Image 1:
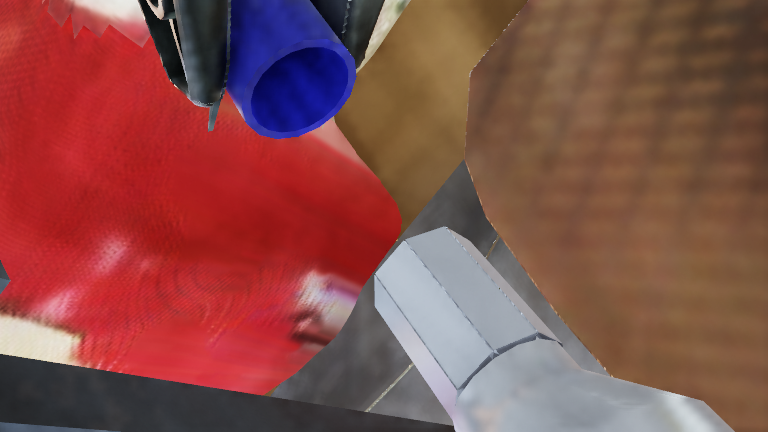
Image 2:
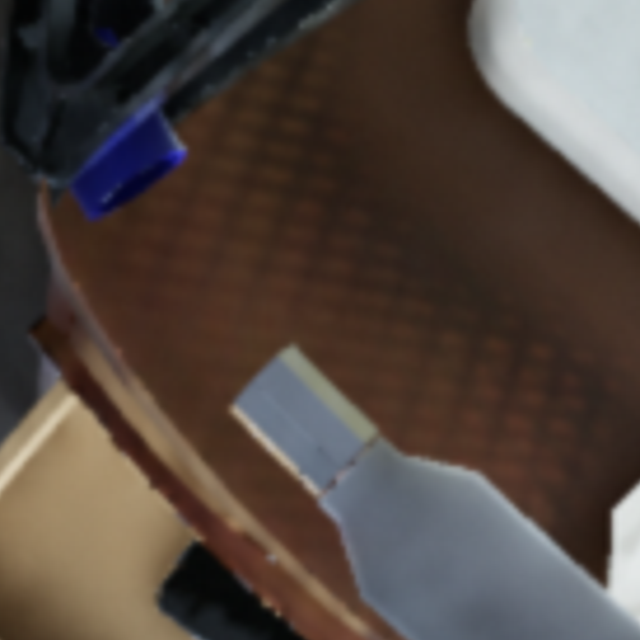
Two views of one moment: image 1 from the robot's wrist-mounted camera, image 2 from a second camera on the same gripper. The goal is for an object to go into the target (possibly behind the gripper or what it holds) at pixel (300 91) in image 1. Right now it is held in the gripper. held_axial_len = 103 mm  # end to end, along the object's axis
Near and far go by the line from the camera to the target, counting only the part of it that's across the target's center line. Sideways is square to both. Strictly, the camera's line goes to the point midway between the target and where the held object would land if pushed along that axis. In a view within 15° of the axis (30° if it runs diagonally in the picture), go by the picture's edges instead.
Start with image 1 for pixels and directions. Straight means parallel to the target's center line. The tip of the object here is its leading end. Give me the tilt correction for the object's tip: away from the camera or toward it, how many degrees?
Toward the camera, 14°
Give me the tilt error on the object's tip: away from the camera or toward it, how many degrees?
Away from the camera, 14°
